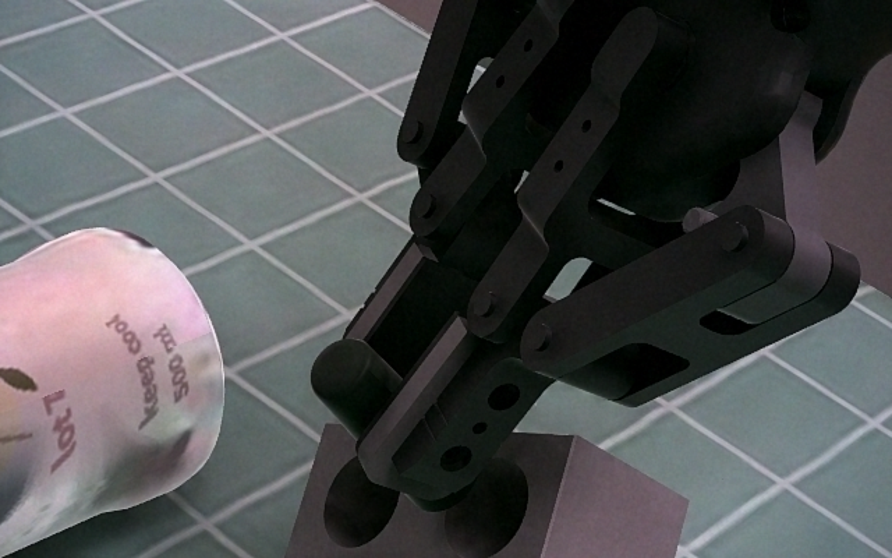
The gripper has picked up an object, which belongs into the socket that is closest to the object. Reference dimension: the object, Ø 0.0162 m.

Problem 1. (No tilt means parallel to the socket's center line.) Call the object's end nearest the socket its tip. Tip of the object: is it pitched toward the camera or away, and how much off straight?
Away, 4°
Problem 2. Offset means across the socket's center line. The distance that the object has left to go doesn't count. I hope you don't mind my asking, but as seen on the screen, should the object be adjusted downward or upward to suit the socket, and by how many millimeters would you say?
Downward, 1.6 mm
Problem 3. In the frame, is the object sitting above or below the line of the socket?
Above
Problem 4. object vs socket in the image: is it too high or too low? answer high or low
high
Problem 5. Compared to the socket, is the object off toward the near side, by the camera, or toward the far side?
Toward the far side, 8.9 mm.
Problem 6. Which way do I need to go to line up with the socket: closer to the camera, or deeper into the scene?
Closer to the camera.
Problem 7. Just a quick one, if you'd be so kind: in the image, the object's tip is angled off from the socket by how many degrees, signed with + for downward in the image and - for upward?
+13°
